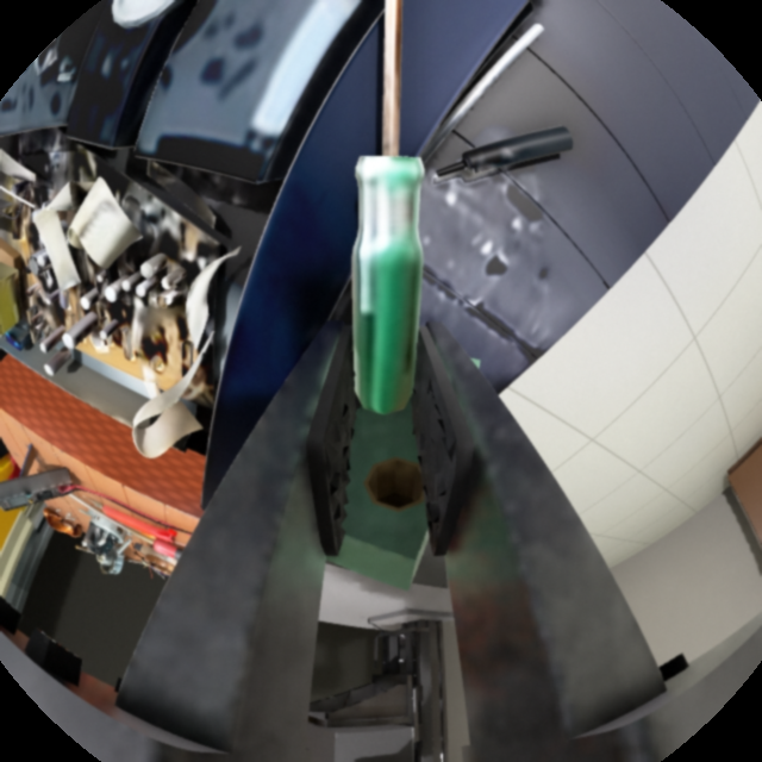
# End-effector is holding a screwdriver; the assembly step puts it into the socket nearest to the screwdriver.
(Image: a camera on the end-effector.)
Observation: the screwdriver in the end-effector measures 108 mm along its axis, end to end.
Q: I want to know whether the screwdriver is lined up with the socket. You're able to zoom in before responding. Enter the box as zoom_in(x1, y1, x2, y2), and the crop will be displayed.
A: zoom_in(220, 200, 620, 600)
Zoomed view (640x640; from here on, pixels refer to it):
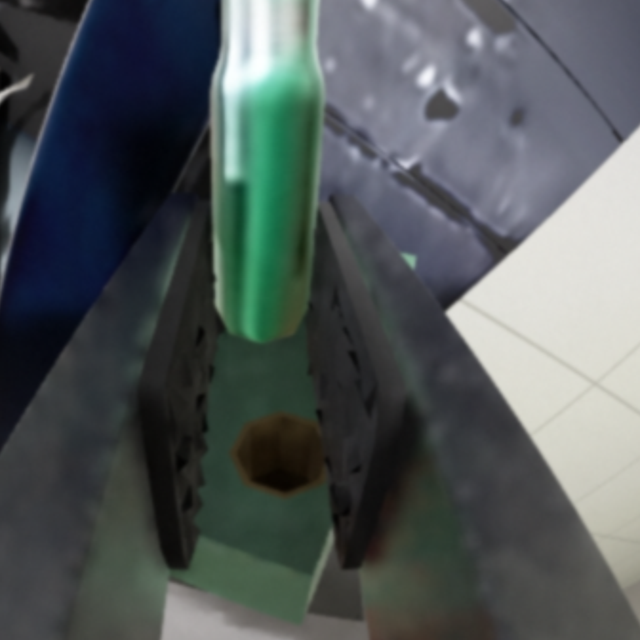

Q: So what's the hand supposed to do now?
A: Shift the screwdriver 4.2 mm right. Then slide it straight in.
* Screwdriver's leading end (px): [261, 317]
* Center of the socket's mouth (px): [283, 452]
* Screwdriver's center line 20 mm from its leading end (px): [264, 205]
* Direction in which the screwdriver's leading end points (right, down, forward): [-0.02, 0.77, 0.64]
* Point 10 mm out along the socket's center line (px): [284, 423]
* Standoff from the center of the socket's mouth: 37.1 mm
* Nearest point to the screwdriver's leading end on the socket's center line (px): [289, 317]
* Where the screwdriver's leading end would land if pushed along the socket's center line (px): [262, 452]
